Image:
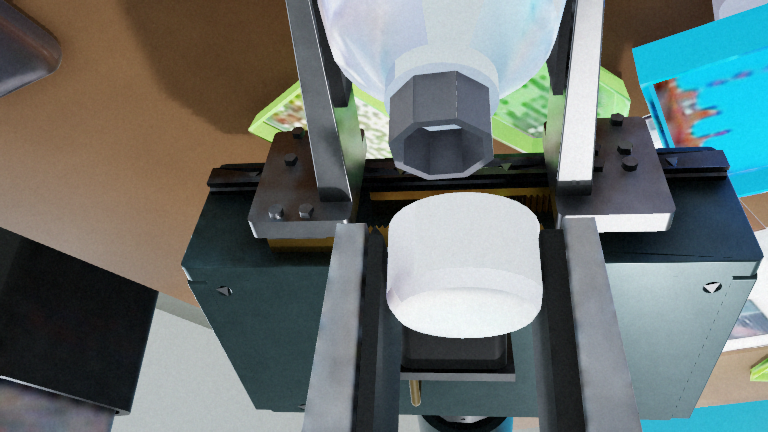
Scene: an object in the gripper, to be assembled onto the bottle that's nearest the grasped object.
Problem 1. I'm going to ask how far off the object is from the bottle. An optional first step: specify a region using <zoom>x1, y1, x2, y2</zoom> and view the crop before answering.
<zoom>260, 30, 610, 380</zoom>
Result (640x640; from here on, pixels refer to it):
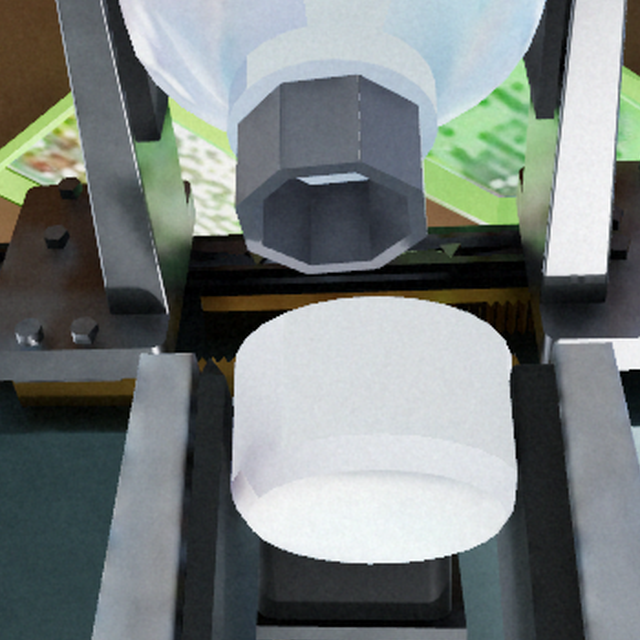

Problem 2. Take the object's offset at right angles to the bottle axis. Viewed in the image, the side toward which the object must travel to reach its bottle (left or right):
Left

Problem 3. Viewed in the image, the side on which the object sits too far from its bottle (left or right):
Right

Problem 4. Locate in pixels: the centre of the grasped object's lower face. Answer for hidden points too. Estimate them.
(371, 369)

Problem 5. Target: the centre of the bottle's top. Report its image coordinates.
(331, 221)

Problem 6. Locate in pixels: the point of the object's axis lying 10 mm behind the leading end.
(374, 484)

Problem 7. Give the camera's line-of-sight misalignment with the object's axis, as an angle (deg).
61

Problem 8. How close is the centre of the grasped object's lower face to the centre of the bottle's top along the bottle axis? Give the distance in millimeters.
14 mm

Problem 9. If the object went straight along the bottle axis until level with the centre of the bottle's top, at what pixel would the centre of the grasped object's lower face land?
(368, 223)
